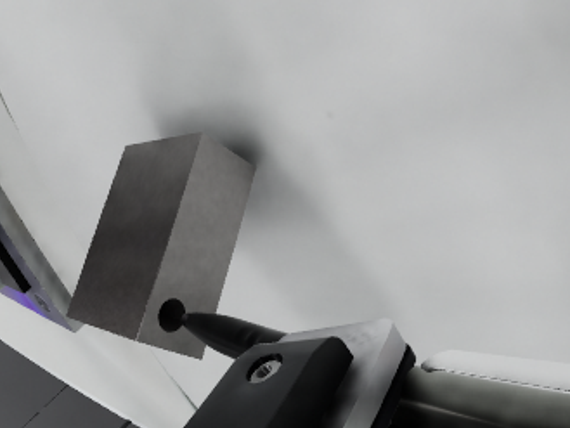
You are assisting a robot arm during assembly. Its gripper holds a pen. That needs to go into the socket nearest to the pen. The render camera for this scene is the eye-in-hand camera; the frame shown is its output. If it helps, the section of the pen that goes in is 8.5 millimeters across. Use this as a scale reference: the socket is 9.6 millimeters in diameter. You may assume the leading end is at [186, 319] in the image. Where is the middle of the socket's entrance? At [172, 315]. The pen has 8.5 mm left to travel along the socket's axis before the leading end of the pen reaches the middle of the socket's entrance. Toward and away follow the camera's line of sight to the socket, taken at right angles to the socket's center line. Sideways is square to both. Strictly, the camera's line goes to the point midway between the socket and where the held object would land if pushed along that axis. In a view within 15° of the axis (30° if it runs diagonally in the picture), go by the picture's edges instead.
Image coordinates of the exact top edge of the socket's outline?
[176, 298]
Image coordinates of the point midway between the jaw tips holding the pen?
[375, 370]
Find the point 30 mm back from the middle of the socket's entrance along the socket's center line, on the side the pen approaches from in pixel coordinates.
[251, 332]
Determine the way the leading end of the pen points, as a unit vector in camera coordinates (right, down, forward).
[-0.37, 0.15, 0.92]
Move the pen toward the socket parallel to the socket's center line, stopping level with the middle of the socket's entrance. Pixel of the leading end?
[166, 314]
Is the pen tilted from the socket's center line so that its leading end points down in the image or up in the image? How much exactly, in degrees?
4° up
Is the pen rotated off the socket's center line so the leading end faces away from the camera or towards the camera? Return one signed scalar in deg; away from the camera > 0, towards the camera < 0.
17
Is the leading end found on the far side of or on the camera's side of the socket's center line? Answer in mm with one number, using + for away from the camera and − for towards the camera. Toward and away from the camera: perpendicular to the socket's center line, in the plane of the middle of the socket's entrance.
-2
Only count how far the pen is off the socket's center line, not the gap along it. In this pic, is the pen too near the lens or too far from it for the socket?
Too near
